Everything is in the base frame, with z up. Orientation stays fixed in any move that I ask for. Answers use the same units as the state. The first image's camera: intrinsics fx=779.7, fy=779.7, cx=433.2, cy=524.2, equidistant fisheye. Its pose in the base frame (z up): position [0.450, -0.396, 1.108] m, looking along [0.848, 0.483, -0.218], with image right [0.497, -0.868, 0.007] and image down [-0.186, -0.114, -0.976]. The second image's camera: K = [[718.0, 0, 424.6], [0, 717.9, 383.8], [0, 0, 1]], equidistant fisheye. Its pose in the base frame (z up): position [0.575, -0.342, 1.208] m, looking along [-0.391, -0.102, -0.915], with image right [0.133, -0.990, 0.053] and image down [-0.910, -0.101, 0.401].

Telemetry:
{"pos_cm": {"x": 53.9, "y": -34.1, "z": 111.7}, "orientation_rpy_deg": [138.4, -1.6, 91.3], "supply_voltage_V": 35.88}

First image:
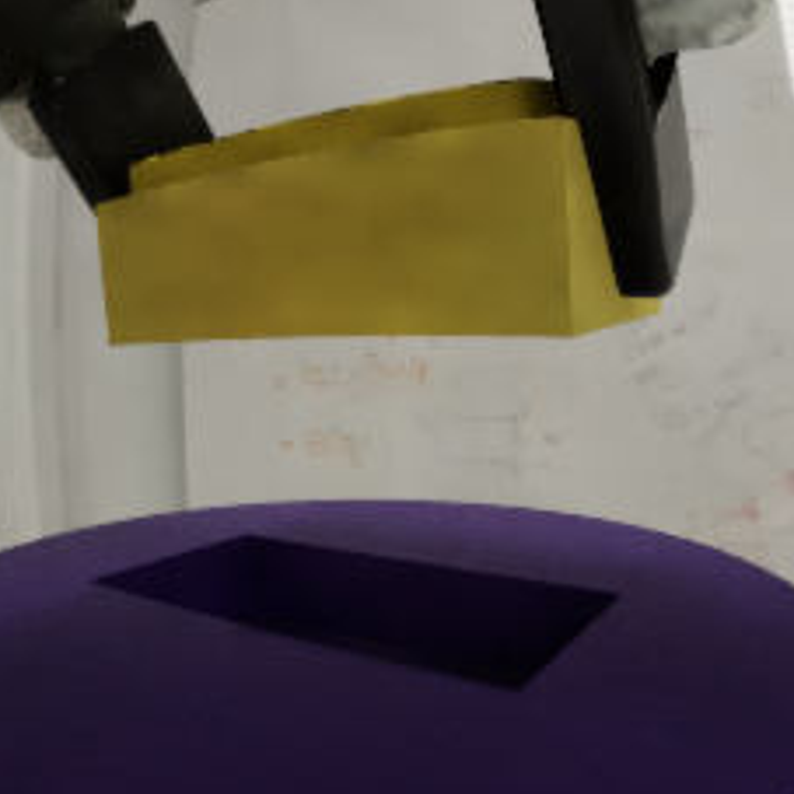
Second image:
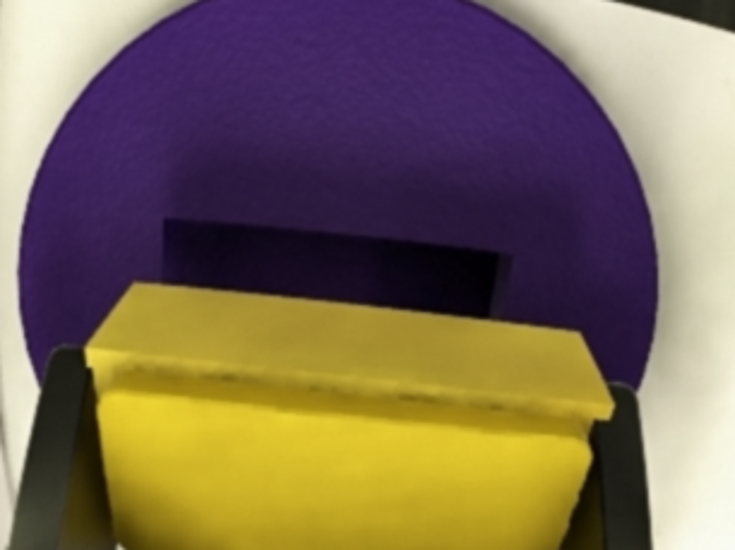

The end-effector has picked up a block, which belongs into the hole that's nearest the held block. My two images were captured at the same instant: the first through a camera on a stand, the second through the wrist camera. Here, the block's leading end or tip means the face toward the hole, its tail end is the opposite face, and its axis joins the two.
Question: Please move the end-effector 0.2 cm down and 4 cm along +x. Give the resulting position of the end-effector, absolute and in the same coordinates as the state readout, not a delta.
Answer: {"x": 57.9, "y": -34.1, "z": 111.5}
